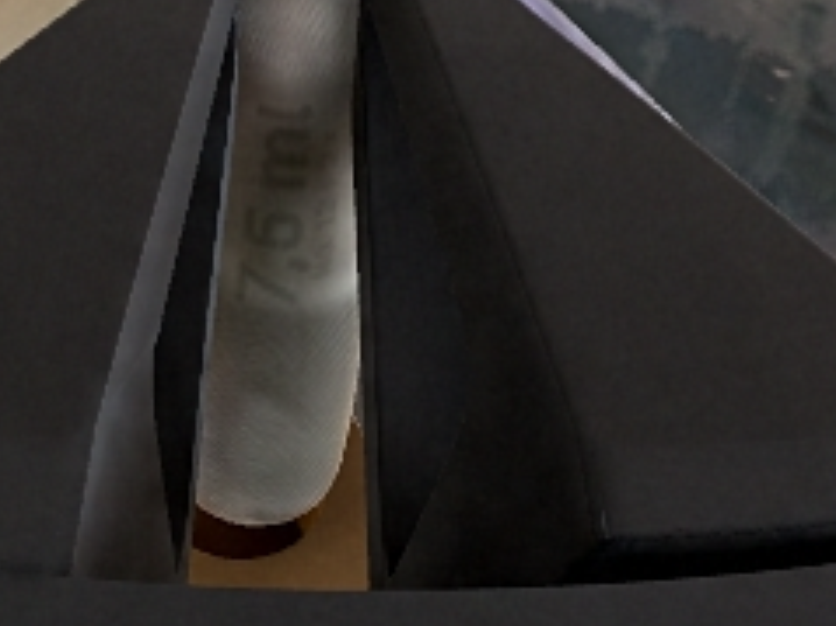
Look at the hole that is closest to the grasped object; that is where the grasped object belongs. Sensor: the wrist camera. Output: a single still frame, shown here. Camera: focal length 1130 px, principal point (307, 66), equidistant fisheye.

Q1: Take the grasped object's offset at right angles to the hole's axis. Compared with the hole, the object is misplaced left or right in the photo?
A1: Right

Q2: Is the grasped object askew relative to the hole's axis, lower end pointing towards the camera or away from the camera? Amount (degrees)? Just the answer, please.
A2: 8° towards

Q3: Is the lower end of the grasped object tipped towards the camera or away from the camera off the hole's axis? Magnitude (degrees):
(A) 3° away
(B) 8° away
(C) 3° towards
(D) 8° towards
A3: D

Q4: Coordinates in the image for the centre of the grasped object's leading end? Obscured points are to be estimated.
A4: (254, 469)

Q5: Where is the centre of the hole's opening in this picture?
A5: (238, 482)

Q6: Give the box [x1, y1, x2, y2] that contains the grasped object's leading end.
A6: [176, 411, 332, 531]

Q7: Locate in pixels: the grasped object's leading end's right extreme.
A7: (332, 475)

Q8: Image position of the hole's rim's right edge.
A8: (326, 489)

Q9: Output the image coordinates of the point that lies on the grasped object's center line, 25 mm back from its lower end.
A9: (265, 342)

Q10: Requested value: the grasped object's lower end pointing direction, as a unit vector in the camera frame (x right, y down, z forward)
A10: [-0.09, 0.85, 0.53]

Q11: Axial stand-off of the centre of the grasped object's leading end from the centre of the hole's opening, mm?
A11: 5.0 mm

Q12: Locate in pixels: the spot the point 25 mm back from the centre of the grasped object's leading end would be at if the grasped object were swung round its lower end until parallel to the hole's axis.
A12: (265, 364)

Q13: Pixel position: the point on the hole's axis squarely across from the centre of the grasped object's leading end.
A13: (240, 464)

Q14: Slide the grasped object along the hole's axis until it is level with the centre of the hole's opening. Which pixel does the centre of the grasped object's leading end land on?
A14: (252, 486)
